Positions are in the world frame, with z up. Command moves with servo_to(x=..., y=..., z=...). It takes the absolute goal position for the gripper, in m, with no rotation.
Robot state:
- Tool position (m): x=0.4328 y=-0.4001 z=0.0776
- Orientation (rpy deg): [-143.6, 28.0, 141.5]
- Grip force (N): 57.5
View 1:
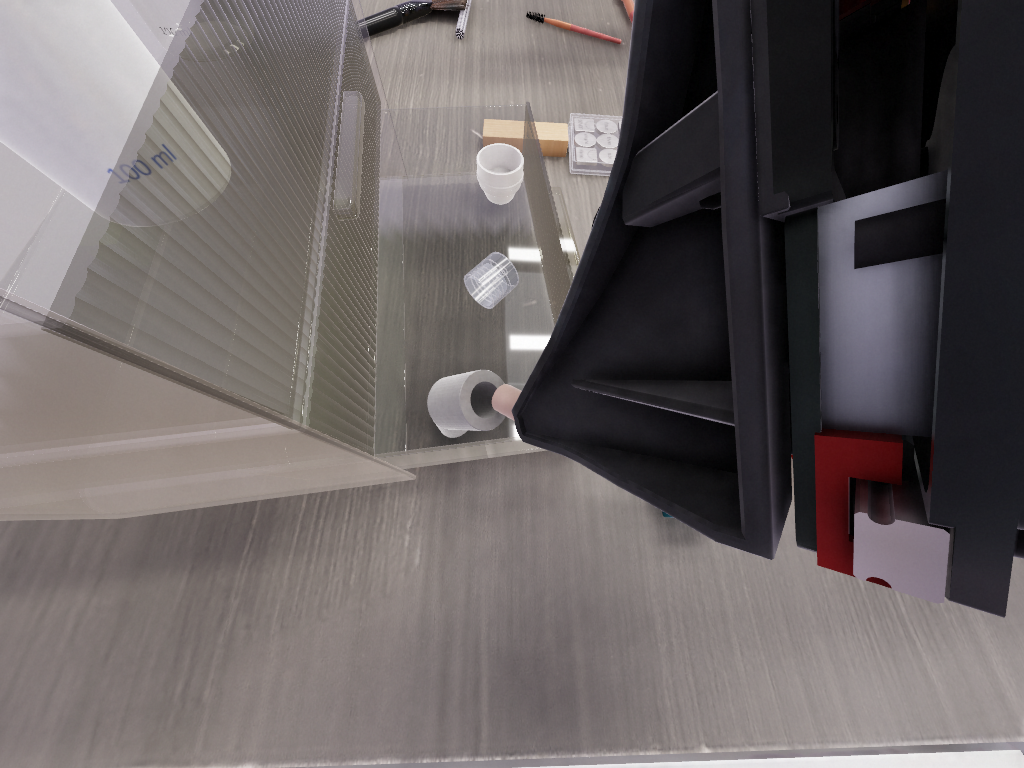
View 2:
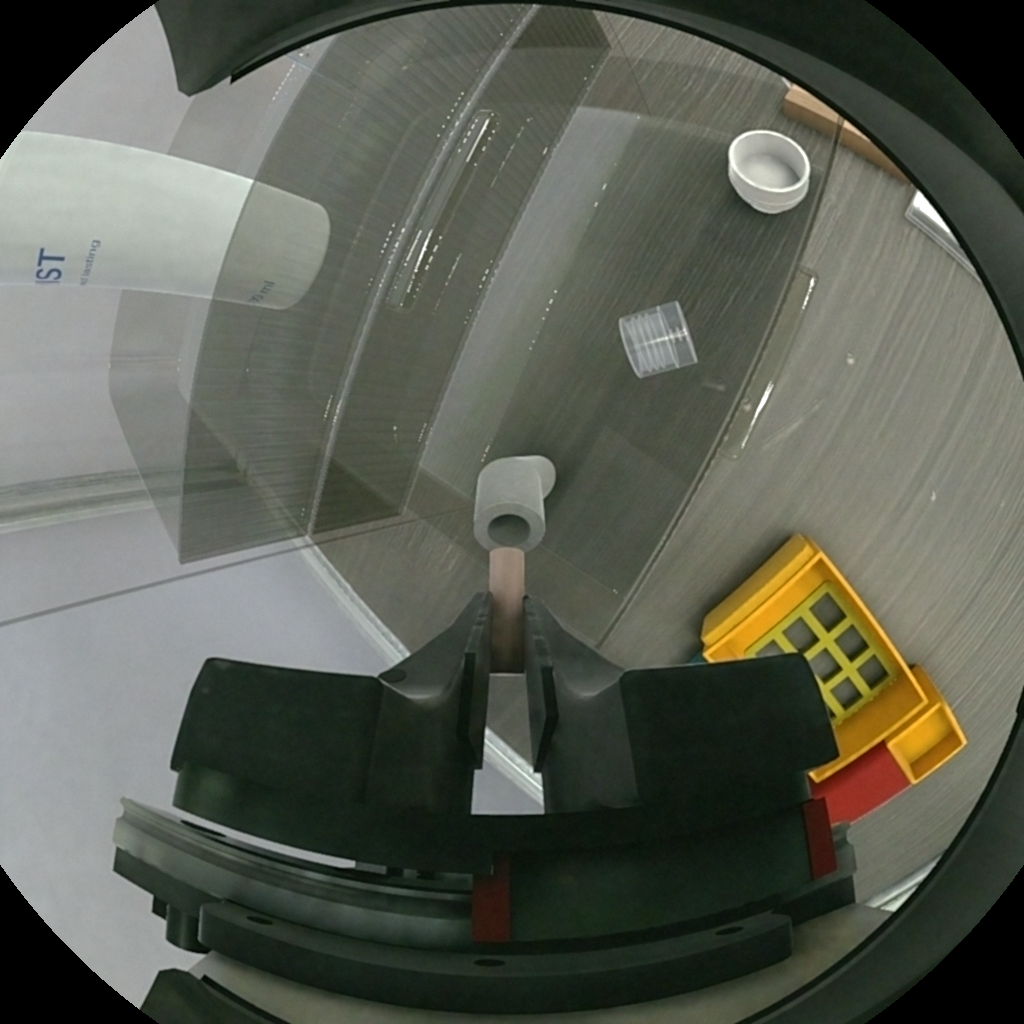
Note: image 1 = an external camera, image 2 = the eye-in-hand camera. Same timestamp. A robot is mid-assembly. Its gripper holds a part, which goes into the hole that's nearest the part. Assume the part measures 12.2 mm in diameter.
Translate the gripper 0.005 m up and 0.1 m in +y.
servo_to(x=0.4328, y=-0.3001, z=0.0826)
